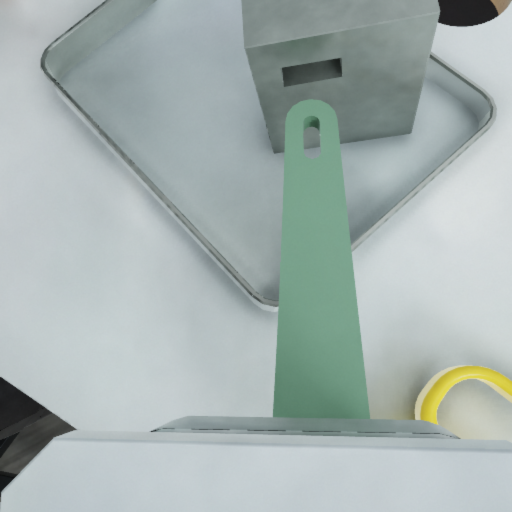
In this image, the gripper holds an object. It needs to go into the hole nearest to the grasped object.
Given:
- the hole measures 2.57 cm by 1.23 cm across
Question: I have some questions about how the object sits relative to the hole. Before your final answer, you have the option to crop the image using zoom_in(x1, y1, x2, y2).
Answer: zoom_in(170, 0, 410, 240)
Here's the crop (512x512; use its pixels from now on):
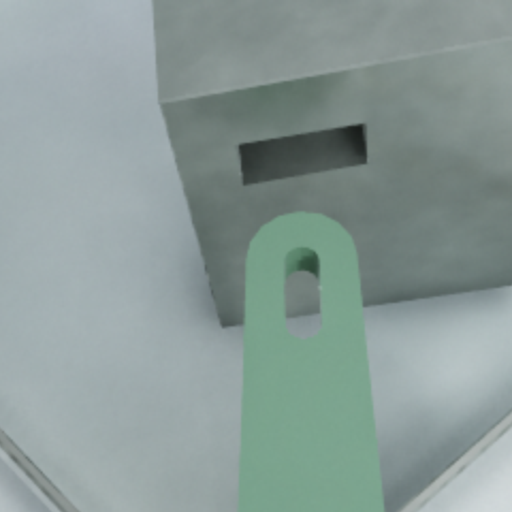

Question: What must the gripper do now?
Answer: Tilt the object's tail end 4° right, pivoting on its leading end. Roll it 4° counterclockwise, as seen from its tail end. Move the object 2.1 mm right. Then slide it straight in.
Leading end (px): (299, 224)
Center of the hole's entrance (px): (302, 155)
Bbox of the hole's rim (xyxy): [234, 122, 367, 185]
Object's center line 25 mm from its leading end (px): (303, 335)
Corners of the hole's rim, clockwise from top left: (234, 144), (367, 122), (367, 164), (242, 185)
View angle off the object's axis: 53°
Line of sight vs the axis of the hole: 50°
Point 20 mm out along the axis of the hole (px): (312, 239)
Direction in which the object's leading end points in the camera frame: [0.01, -0.94, 0.33]
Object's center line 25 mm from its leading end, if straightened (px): (312, 335)
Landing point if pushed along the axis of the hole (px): (292, 161)
